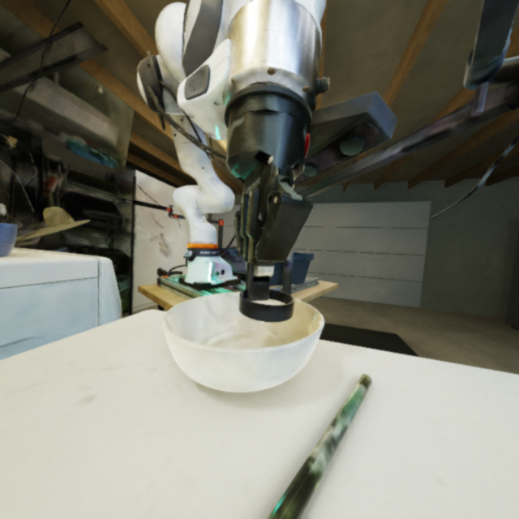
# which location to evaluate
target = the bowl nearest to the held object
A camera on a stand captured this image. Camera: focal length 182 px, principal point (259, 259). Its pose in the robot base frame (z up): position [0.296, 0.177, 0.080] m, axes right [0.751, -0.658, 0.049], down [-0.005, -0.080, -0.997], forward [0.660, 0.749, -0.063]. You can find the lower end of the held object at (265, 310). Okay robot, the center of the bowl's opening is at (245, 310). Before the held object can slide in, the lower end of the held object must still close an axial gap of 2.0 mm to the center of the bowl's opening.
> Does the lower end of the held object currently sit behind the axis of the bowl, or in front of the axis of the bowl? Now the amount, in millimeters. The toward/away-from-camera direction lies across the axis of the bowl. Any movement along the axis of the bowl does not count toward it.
Hard to tell from this view: probably between 7.0 mm in front and 5.0 mm behind. I'd look again from closer, or from another side.
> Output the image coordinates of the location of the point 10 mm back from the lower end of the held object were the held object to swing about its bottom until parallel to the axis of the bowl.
(266, 299)
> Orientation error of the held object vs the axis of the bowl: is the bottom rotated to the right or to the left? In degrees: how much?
Left, 3 degrees
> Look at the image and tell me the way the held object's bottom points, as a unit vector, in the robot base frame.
[-0.01, 0.07, -1.00]
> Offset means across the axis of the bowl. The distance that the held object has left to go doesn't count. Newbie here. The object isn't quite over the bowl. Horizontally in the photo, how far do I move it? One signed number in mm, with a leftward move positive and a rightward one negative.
+19.3 mm
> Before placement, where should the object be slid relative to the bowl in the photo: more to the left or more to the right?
It should be slid more to the left.
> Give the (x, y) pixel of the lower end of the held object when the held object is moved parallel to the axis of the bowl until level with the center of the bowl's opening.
(265, 312)
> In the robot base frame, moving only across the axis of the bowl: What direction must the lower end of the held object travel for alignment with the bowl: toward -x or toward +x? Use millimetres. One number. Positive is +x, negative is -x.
-12.5
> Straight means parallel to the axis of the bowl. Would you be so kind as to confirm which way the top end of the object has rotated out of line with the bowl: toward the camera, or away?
Toward
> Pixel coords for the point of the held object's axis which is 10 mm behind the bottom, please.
(266, 300)
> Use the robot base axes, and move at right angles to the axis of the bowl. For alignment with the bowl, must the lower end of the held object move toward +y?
Yes
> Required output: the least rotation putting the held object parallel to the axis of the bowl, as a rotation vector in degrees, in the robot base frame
[-4, -1, 0]
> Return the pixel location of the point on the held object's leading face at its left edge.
(238, 307)
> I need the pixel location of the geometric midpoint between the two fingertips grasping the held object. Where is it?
(257, 299)
